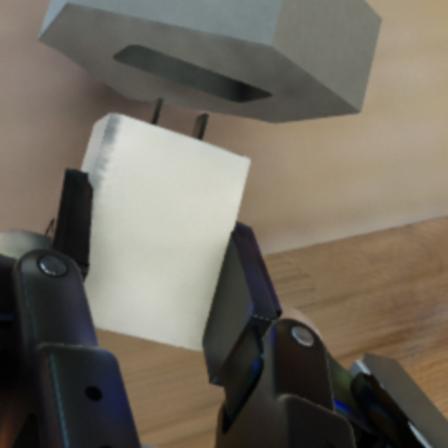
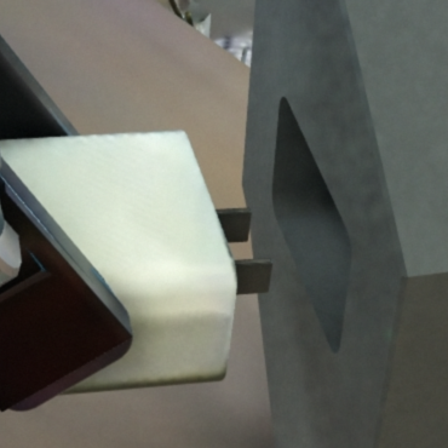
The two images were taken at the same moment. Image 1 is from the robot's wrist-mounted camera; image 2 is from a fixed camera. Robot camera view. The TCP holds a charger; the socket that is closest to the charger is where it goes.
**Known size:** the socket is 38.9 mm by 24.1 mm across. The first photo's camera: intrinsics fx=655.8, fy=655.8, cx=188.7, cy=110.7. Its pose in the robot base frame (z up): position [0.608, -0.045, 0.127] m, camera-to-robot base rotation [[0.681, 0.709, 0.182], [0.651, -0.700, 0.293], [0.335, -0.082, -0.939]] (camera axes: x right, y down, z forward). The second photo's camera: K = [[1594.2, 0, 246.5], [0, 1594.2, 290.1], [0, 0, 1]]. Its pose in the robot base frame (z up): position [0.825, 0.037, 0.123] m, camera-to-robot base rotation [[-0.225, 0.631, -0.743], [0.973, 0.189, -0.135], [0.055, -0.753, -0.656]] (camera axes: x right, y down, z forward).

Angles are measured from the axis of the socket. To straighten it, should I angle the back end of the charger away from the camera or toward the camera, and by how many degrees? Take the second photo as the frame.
Away from the camera, 2 degrees
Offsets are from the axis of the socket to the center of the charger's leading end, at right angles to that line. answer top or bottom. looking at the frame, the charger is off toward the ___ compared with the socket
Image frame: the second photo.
bottom
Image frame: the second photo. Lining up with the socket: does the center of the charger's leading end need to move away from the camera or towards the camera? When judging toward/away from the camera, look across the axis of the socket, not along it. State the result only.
towards
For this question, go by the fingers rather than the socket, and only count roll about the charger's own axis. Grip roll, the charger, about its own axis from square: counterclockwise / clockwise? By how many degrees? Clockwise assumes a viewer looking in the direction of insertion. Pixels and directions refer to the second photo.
clockwise, 1°
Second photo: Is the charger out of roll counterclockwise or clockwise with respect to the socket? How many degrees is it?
counterclockwise, 2°
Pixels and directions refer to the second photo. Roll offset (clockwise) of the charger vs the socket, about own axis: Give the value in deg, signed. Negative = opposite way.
-2
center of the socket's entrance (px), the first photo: (190, 76)
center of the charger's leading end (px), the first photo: (180, 107)
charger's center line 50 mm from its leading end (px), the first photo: (128, 301)
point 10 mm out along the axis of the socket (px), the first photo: (180, 113)
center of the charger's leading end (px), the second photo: (259, 249)
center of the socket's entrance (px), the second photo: (308, 222)
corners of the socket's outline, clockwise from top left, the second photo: (281, 86), (354, 244), (337, 365), (270, 204)
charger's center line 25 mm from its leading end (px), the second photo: (100, 261)
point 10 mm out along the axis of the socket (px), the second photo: (246, 230)
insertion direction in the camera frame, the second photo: [0.97, -0.13, 0.22]
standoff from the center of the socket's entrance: 7.8 mm
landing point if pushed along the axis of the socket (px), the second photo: (307, 243)
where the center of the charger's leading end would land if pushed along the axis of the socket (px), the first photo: (188, 78)
